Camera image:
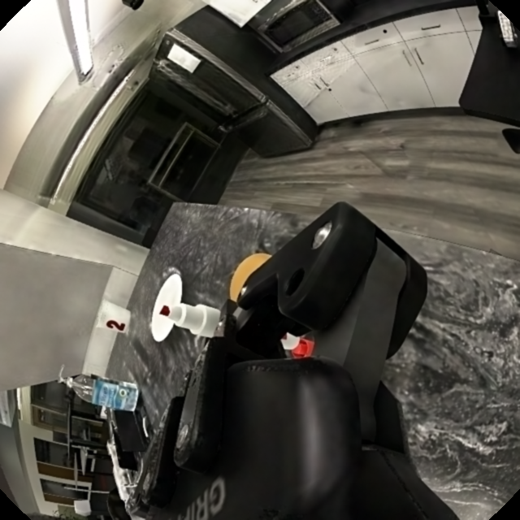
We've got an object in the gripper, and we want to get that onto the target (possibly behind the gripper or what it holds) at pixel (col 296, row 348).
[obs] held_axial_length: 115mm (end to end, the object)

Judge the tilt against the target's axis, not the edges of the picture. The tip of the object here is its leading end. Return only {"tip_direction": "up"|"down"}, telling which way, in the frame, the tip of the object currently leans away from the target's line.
{"tip_direction": "up"}
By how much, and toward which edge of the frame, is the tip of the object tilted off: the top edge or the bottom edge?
1.7° toward the top edge
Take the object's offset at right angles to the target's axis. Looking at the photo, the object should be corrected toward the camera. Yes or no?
No
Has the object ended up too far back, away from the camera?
No
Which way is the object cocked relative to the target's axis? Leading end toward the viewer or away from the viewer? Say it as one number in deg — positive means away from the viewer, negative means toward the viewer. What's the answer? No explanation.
6.2
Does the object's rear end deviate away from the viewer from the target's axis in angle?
No
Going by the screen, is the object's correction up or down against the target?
The correction is down on the screen.
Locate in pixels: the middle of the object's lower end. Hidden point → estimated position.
[291, 339]
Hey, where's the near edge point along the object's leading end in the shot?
[299, 341]
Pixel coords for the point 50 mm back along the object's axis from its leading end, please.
[249, 331]
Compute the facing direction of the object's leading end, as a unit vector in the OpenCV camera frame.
[0.64, 0.35, 0.68]
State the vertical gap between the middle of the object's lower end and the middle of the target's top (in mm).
14.1 mm
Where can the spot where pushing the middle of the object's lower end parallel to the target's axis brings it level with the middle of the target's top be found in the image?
[301, 341]
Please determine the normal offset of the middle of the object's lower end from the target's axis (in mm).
7.3 mm
